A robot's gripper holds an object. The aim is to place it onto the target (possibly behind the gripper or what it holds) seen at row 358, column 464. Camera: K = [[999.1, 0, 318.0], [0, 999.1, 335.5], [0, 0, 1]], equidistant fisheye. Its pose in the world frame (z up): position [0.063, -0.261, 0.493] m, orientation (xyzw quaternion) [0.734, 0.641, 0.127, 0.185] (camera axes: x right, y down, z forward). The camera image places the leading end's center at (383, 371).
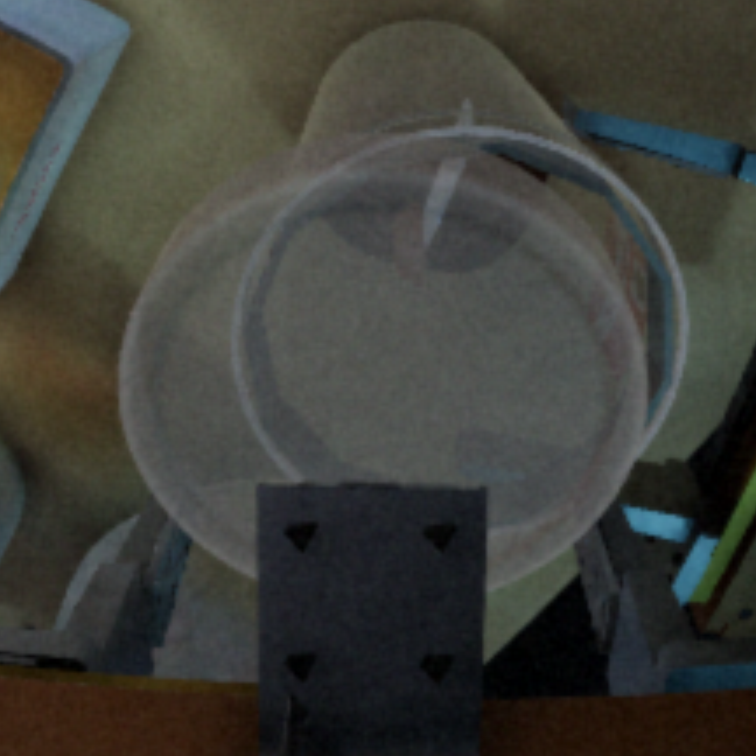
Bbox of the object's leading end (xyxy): [139, 131, 630, 556]
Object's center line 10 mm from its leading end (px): (382, 400)
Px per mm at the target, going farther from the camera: 4.4
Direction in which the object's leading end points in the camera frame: [0.08, -0.51, 0.86]
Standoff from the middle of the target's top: 8 mm
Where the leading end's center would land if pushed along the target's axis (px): (383, 352)
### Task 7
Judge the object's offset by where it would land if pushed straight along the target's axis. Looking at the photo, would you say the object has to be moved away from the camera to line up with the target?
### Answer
Yes
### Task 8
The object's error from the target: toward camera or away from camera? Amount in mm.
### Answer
Toward camera, 3 mm.
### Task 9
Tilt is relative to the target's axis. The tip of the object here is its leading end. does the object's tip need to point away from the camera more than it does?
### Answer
yes
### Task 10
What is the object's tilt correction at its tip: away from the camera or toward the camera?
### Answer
The tip needs 4° away from the camera.
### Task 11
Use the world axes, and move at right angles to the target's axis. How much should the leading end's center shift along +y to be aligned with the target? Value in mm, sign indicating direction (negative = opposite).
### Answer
16
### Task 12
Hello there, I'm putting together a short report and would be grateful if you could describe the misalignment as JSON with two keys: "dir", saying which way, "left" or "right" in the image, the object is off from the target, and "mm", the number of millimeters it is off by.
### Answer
{"dir": "left", "mm": 16}
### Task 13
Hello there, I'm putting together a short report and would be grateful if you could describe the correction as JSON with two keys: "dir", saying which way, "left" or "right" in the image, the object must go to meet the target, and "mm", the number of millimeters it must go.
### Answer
{"dir": "right", "mm": 16}
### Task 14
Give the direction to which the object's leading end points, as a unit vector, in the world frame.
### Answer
[-0.08, 0.04, -1.00]
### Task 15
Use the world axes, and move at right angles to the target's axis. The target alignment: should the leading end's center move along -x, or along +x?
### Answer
+x
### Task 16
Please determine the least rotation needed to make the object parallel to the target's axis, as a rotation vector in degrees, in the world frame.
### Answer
[-2, -4, 0]
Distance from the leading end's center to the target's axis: 17 mm
